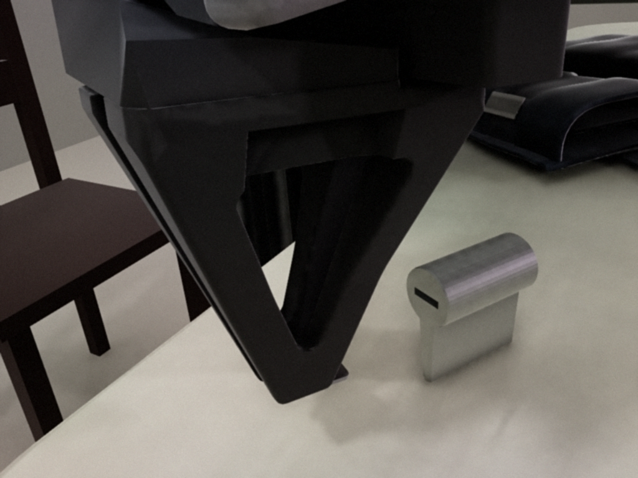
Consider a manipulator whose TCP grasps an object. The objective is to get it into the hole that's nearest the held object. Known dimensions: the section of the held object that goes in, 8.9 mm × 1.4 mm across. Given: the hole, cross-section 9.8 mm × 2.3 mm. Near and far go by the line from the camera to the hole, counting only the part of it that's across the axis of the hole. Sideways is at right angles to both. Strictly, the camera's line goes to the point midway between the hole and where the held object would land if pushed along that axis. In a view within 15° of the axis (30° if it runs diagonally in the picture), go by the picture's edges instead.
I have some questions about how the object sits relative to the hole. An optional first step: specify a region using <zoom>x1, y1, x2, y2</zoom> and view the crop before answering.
<zoom>300, 260, 450, 410</zoom>
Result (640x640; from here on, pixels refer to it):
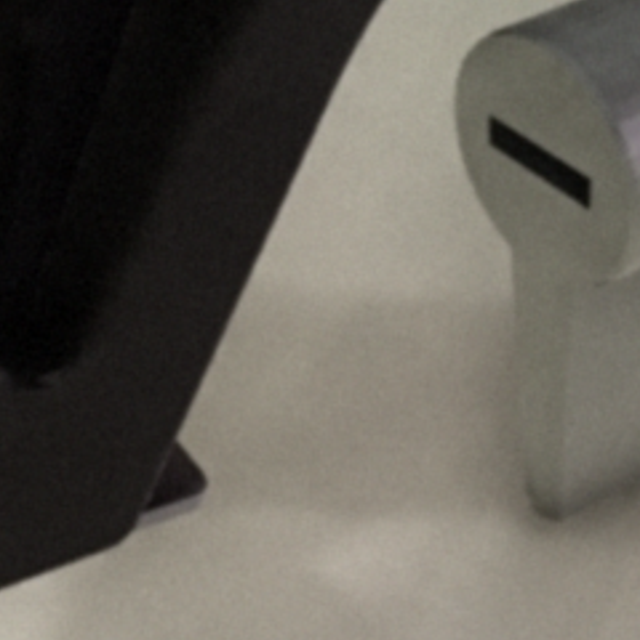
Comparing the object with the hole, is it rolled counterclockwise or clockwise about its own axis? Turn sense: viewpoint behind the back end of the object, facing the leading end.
Clockwise
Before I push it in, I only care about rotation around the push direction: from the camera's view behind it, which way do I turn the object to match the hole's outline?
Counterclockwise
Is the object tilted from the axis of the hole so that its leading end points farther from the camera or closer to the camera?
Farther
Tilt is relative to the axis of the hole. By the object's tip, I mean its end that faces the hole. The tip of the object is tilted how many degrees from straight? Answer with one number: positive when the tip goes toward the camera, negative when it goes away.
-5°
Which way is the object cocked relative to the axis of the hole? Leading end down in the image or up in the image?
Down
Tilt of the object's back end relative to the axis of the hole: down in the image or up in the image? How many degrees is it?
6° up
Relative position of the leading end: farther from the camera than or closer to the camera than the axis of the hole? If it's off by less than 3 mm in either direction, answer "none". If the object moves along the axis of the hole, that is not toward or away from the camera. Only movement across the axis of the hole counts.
Farther
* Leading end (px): (178, 448)
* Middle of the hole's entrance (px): (538, 161)
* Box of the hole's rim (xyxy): [489, 113, 590, 210]
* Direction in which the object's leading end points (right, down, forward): [0.87, -0.16, 0.47]
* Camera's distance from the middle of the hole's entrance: 16.2 cm
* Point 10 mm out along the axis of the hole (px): (412, 214)
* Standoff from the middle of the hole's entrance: 28.3 mm
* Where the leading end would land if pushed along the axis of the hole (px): (542, 285)
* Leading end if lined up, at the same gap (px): (164, 318)
